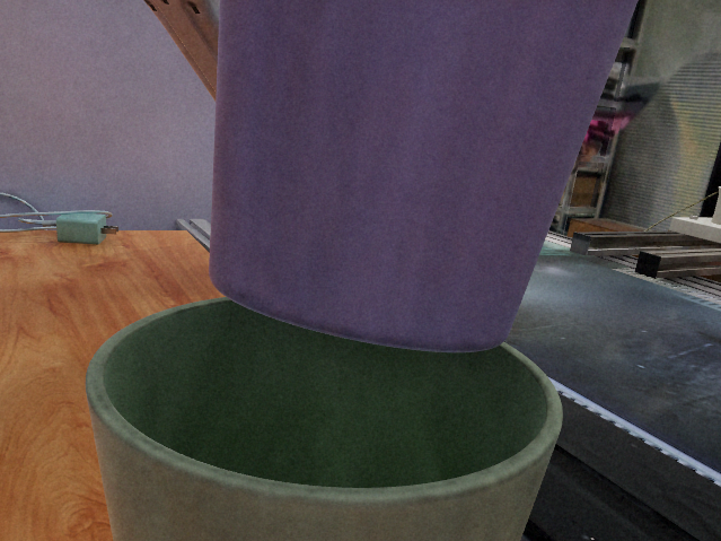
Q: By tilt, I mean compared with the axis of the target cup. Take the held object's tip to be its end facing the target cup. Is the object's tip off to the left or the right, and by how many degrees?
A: The left, 6°
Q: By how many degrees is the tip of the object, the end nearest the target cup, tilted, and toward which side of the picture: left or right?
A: 6° to the left
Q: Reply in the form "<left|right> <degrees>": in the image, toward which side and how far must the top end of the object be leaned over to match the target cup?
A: left 6
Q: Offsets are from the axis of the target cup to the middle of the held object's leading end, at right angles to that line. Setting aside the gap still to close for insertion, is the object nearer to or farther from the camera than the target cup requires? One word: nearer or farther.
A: farther
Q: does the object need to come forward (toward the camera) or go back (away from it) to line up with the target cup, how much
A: forward, 10 mm
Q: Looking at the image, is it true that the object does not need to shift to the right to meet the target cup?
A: Yes
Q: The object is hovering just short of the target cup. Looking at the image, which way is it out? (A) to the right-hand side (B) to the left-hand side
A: A
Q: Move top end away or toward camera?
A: toward
